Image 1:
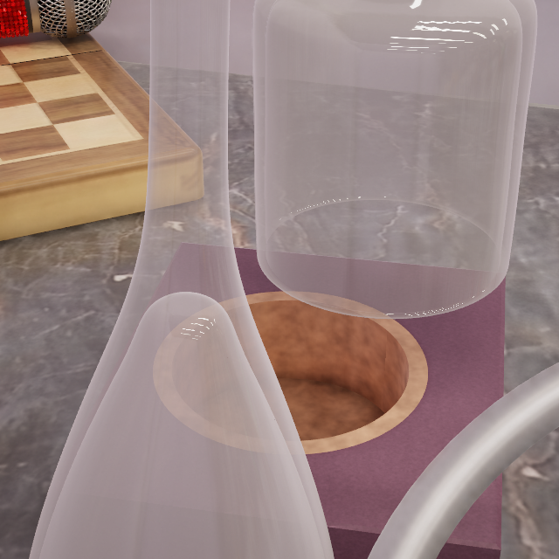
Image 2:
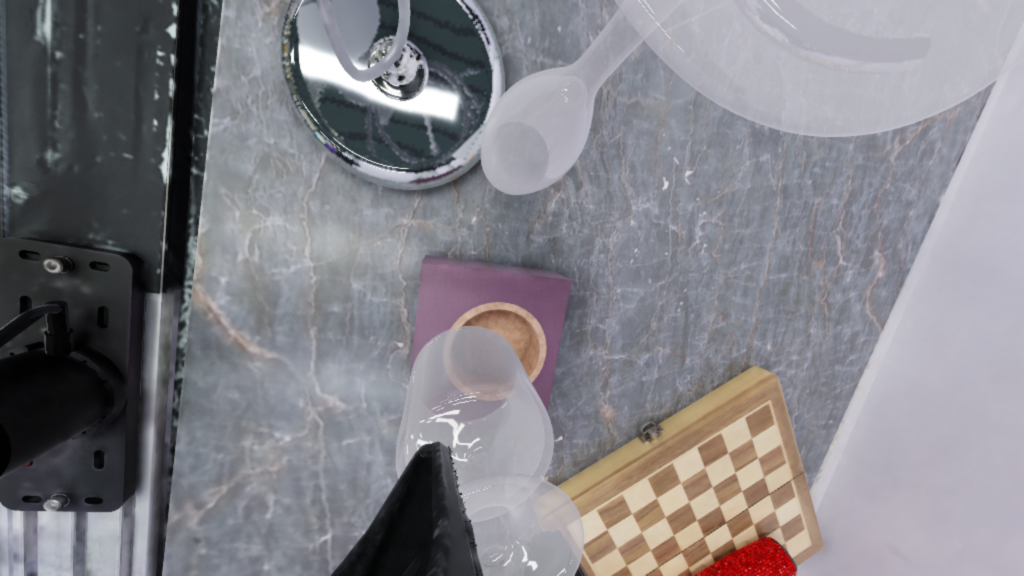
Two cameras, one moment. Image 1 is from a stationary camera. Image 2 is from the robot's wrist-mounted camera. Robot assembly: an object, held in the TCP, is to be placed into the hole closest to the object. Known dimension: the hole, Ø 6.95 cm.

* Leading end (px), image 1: (381, 252)
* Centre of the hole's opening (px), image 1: (290, 364)
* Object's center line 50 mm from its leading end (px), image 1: (390, 76)
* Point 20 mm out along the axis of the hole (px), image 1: (290, 307)
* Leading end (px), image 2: (467, 376)
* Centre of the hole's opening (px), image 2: (496, 353)
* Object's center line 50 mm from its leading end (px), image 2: (474, 427)
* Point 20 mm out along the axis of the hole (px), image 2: (500, 364)
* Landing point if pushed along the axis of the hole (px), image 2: (463, 351)
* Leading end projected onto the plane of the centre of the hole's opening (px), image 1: (374, 372)
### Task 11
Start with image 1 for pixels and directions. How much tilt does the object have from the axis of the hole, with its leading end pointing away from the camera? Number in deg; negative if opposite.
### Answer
-1.0
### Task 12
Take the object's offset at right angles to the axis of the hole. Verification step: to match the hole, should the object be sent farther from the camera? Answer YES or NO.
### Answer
YES
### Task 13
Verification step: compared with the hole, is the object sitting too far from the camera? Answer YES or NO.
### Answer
NO
